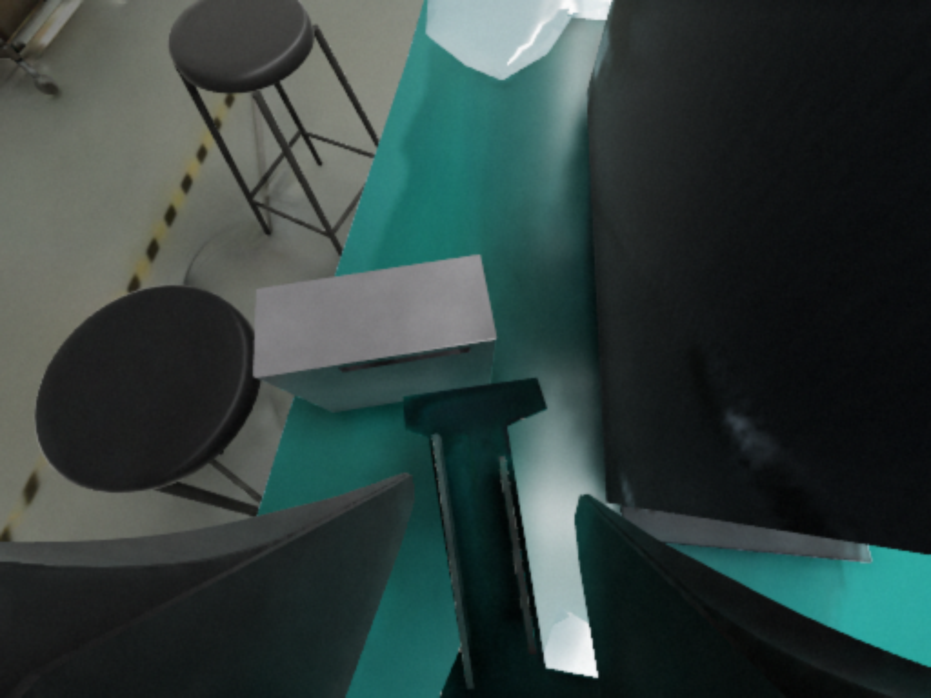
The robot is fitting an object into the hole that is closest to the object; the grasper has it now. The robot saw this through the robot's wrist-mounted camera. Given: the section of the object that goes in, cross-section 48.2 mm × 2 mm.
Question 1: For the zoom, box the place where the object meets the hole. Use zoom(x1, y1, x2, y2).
zoom(160, 188, 670, 698)
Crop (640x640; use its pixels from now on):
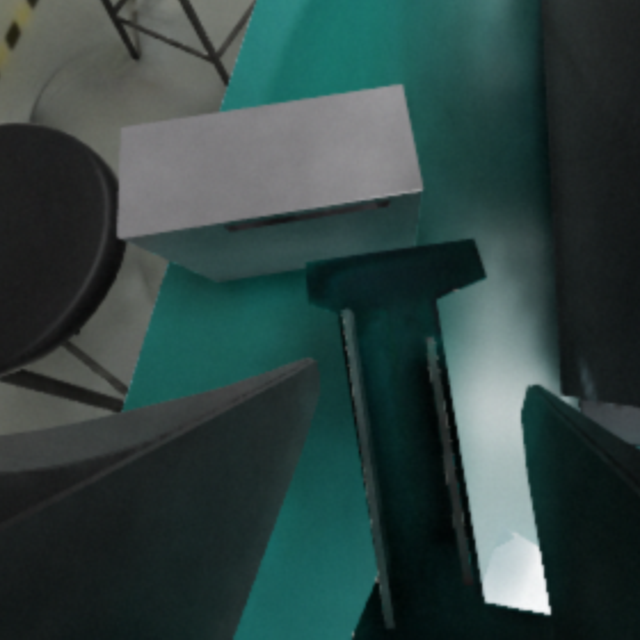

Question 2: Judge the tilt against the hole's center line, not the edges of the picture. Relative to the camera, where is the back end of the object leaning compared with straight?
Toward the camera

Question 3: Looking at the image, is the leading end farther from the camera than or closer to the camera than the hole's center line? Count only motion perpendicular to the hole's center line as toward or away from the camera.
closer

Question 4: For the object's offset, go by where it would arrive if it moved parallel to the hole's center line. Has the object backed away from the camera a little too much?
No

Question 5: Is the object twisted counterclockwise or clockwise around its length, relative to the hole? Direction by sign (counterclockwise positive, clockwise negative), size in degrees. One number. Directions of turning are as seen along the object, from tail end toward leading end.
2

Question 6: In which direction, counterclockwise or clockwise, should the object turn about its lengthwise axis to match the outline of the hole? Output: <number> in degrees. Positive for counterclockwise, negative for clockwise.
-2

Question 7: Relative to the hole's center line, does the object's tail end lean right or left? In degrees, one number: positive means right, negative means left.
-1
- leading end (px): (389, 249)
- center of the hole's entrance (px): (308, 216)
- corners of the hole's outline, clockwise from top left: (223, 226), (389, 200), (390, 206), (230, 231)
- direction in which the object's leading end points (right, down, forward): [-0.15, -0.89, 0.43]
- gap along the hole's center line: 17.7 mm
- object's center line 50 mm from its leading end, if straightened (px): (422, 446)
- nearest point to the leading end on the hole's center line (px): (314, 270)
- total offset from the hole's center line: 26.3 mm
